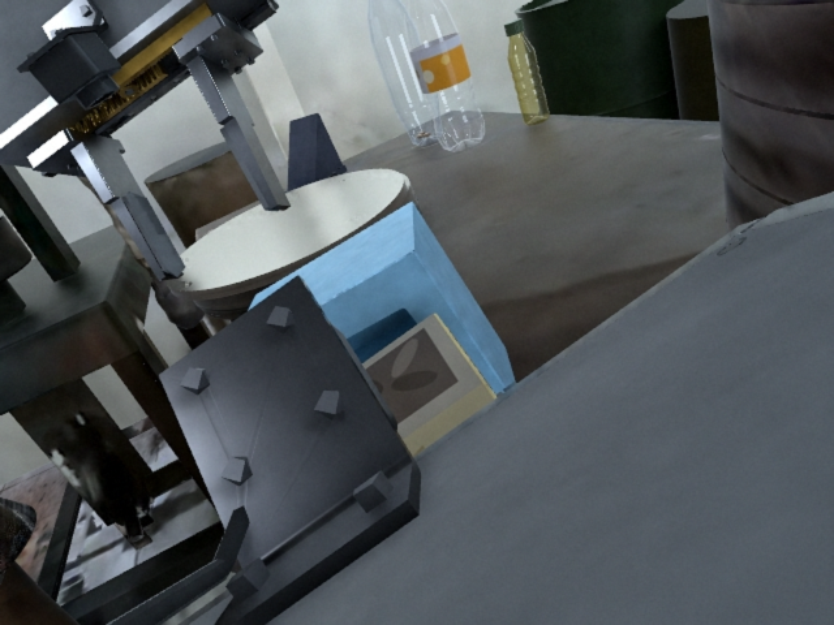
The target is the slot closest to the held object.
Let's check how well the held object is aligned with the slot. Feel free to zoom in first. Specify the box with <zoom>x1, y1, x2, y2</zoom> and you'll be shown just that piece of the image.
<zoom>190, 120, 600, 530</zoom>
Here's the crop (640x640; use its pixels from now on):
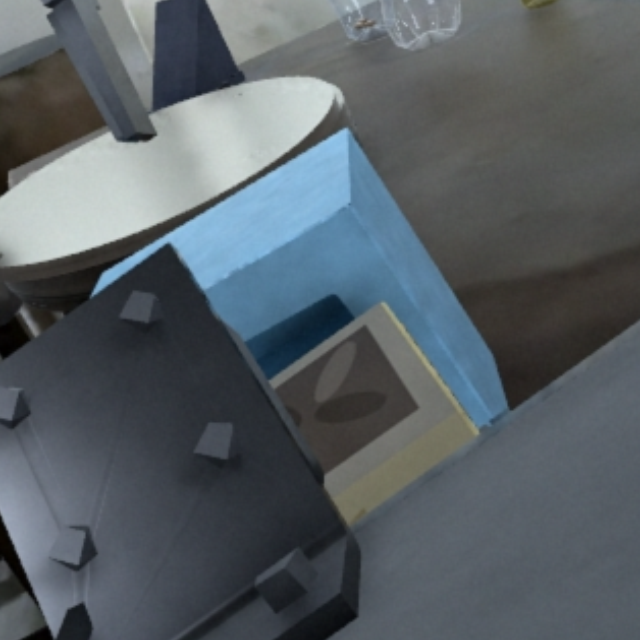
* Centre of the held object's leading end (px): [310, 394]
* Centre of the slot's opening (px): [264, 376]
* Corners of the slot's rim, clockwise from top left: [148, 394], [335, 291], [382, 357], [200, 453]
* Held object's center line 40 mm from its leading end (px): [351, 485]
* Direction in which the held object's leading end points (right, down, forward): [-0.26, -0.40, 0.88]
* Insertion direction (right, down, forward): [-0.02, -0.48, 0.88]
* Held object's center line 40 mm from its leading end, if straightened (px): [306, 500]
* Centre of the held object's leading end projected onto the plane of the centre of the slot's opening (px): [311, 354]
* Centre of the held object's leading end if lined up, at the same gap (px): [260, 416]

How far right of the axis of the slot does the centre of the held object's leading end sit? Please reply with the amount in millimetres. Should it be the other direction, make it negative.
12.1

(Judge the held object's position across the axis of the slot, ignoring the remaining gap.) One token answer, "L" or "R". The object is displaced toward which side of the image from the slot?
R

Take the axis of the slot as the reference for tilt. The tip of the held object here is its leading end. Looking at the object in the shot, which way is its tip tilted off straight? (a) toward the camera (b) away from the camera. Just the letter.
b

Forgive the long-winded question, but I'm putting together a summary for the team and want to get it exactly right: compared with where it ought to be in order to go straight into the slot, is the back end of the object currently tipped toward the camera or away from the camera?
Toward

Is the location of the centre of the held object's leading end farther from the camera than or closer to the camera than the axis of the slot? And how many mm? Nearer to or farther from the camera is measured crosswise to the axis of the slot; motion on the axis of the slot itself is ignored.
Closer, 7.9 mm

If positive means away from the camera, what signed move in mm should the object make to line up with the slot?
+7.9 mm

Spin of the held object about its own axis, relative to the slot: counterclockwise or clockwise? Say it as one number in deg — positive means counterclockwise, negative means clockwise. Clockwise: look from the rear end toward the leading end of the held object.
0

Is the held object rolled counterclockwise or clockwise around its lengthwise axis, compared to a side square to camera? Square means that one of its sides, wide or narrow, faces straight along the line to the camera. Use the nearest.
Counterclockwise

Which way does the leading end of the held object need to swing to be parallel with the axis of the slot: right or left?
Right
